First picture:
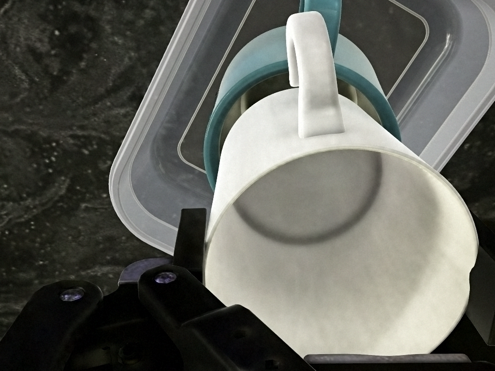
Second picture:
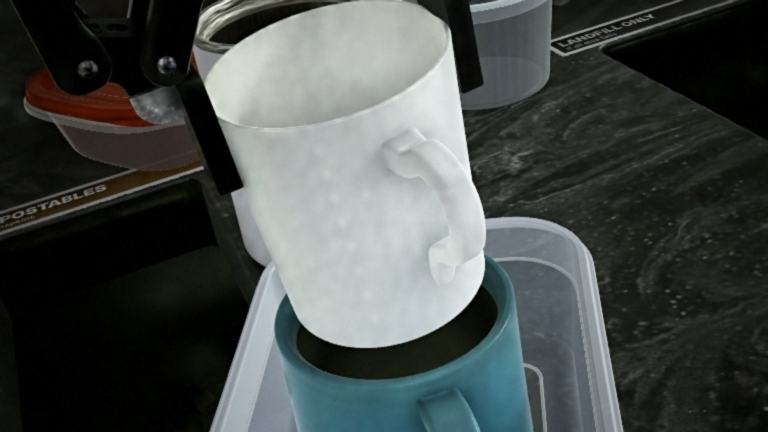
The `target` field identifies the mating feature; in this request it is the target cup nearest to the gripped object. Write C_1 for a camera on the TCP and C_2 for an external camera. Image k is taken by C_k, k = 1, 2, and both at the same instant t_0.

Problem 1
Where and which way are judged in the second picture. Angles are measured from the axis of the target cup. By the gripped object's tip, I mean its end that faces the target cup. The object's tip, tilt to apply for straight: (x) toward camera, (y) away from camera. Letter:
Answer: x
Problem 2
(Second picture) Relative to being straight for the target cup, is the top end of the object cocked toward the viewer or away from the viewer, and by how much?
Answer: Toward the viewer, 4°
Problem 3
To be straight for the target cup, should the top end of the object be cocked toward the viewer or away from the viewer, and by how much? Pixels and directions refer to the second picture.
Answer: Away from the viewer, 4°
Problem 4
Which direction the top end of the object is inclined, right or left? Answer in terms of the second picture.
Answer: It is inclined to the left.
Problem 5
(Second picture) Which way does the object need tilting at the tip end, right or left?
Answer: Left
